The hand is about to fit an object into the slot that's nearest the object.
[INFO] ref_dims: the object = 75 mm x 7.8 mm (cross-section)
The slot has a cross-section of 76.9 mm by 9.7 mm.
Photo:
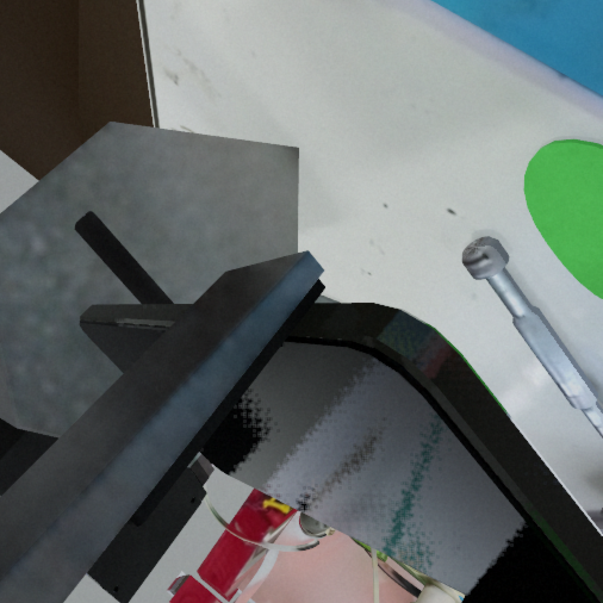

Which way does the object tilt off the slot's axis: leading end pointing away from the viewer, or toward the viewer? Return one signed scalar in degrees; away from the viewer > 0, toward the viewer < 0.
1
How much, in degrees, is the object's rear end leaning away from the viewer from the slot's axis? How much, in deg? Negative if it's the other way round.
-1
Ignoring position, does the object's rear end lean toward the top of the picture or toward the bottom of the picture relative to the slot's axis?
Down
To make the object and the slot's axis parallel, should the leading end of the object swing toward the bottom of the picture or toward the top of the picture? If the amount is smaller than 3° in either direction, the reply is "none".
none
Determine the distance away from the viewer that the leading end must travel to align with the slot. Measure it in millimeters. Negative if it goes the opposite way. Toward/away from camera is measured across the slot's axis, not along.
6
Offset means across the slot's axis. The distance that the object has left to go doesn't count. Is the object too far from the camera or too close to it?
Too close to the camera, by 6 mm.
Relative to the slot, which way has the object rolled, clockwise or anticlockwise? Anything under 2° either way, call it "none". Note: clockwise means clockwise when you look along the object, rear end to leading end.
none
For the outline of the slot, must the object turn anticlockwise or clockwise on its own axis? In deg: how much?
Clockwise, 1°
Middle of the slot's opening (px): [150, 295]
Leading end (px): [154, 389]
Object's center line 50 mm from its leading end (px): [214, 409]
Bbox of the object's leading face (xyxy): [82, 314, 222, 459]
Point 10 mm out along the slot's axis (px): [160, 294]
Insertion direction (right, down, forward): [-0.44, 0.07, 0.90]
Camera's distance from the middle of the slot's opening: 27.1 cm
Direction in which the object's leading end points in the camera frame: [-0.42, 0.03, 0.91]
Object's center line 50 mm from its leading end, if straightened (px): [218, 401]
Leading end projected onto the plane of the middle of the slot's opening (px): [133, 386]
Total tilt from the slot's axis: 3°
